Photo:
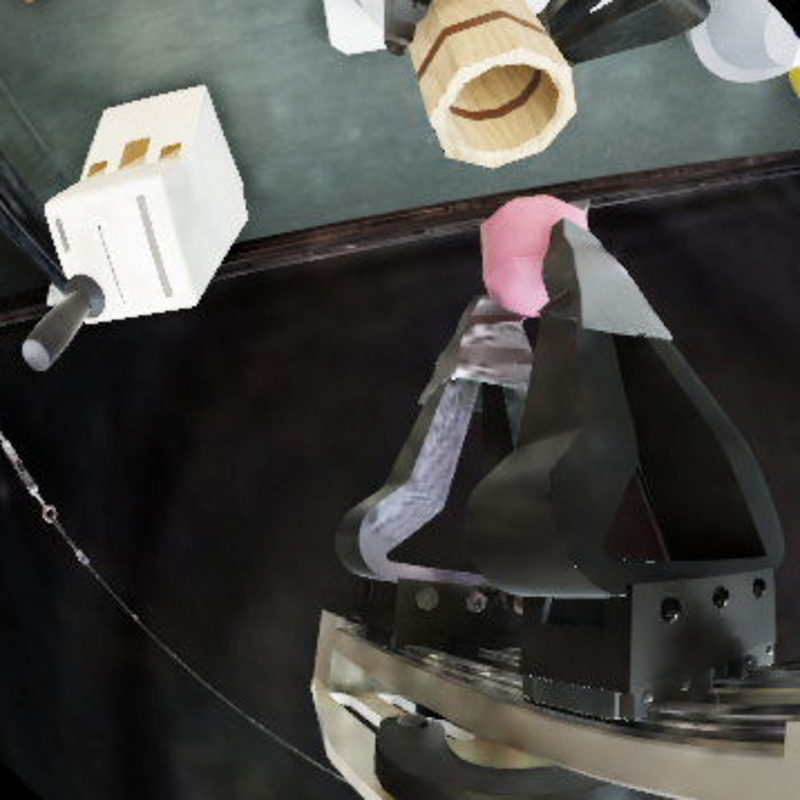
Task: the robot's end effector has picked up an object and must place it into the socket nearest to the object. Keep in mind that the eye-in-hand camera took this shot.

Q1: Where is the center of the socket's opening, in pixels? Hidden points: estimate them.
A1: (506,114)
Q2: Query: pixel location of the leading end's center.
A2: (532,217)
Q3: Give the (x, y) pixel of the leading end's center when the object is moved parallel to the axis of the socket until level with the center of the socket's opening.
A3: (503,144)
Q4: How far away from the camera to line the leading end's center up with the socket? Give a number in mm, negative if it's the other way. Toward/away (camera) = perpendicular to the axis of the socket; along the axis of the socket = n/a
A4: -11
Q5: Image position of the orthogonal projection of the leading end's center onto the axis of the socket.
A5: (538,187)
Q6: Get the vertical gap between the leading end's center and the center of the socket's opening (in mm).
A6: 29 mm
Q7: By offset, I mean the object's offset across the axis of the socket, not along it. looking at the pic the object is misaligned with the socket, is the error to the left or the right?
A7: to the left
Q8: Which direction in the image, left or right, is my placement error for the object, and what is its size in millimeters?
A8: Left, 4 mm
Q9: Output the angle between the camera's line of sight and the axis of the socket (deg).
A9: 44°
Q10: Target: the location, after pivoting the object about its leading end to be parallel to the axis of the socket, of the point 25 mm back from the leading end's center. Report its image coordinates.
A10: (563,295)
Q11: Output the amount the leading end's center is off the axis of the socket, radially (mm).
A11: 12 mm
